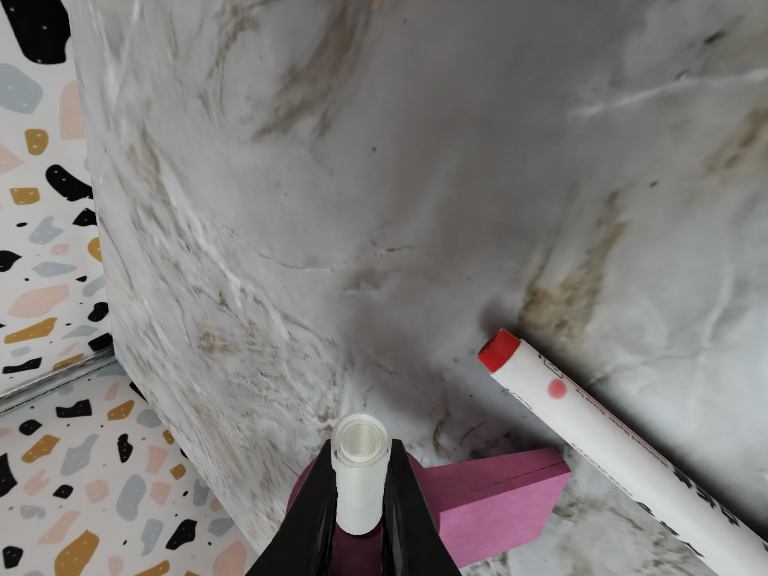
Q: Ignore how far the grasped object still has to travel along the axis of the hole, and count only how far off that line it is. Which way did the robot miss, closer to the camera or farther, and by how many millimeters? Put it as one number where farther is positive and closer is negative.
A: -1.5 mm
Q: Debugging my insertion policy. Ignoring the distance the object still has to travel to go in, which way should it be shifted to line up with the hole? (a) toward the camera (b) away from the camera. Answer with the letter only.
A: b
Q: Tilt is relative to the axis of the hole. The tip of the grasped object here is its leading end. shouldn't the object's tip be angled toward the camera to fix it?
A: yes
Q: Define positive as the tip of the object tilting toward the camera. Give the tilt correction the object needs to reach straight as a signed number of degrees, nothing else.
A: 6
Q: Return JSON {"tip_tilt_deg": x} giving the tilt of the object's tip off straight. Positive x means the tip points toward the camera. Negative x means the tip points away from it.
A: {"tip_tilt_deg": -6}
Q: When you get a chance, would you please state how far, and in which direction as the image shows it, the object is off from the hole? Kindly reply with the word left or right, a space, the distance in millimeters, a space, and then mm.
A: left 1.7 mm
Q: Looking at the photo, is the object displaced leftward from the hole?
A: Yes
